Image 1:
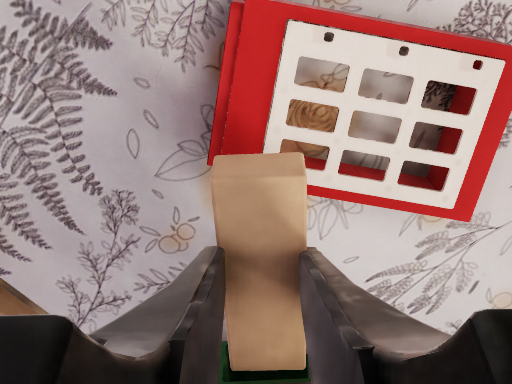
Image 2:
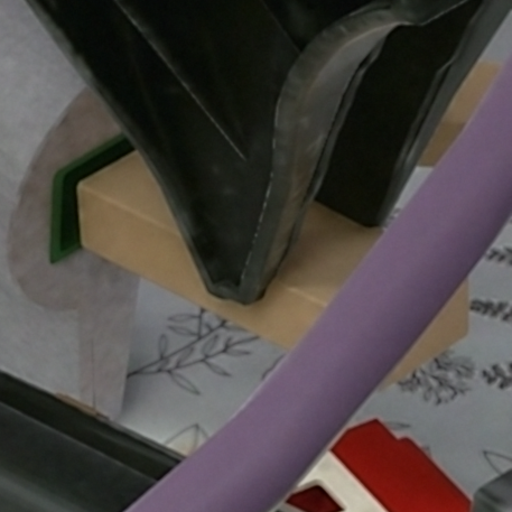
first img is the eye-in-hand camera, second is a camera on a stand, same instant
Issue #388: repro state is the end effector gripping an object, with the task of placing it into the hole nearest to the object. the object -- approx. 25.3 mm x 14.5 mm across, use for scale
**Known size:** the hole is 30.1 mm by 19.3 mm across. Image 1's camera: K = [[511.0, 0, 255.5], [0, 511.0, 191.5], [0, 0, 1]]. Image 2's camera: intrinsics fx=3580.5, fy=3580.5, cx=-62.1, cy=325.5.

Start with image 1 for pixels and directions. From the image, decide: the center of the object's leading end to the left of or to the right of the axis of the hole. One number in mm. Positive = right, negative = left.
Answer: 1
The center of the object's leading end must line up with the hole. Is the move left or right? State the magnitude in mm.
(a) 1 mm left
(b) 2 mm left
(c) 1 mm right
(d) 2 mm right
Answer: a
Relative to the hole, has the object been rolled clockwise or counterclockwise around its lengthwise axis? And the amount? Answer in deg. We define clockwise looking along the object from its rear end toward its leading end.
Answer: 1° clockwise
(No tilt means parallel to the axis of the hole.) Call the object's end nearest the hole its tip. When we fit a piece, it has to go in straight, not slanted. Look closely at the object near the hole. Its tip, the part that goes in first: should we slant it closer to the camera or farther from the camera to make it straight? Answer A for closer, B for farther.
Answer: A
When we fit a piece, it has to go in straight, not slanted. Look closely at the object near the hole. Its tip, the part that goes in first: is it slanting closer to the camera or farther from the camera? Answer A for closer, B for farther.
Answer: B
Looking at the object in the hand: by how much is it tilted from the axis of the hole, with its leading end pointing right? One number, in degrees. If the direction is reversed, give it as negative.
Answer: -1
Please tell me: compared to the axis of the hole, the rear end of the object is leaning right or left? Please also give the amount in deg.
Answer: 1° right
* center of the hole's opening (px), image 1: (266, 360)
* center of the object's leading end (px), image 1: (268, 354)
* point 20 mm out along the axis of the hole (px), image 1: (263, 312)
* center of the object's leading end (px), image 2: (125, 188)
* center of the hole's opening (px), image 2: (117, 181)
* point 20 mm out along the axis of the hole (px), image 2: (193, 230)
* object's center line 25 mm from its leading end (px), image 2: (219, 233)
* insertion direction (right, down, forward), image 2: [-0.68, -0.48, 0.54]
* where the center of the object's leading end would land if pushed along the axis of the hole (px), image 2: (114, 181)
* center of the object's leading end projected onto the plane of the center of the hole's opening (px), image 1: (268, 360)
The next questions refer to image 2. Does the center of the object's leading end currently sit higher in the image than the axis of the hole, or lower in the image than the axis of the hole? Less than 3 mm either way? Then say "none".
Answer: none
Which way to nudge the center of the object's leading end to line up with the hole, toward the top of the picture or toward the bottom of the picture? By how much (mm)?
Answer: 0 mm
